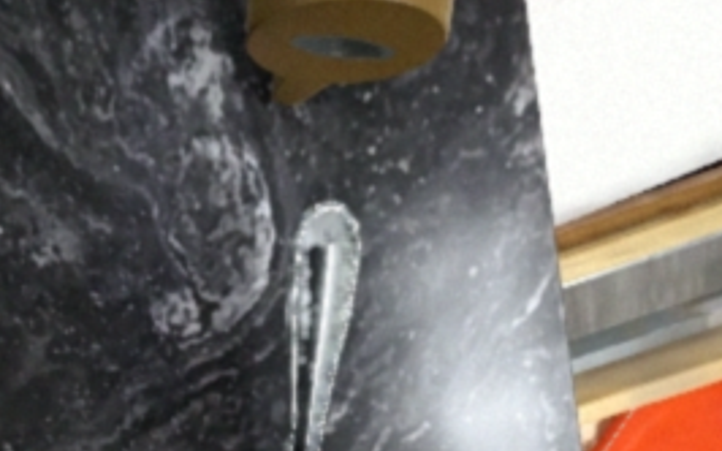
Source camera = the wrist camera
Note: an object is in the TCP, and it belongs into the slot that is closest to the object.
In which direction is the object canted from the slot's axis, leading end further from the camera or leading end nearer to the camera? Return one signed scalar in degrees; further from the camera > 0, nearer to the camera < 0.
-3

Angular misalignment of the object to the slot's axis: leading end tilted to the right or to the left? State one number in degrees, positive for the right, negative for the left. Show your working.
Leading end at (331, 199)
50 mm back along its center line: (311, 387)
If it were straight, that would be at (314, 389)
The difference has a component of 2.9 px to the left
At about 3.46 px/mm, that's 2.9 / 3.46 = 0.8 mm
Its tail end leans asin(0.8 / 50) = 1° that way, so its leading end points to the right
Answer: 1

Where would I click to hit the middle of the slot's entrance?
(343, 48)

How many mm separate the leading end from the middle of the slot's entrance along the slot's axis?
32.5 mm

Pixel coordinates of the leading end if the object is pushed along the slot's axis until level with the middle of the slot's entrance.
(344, 52)
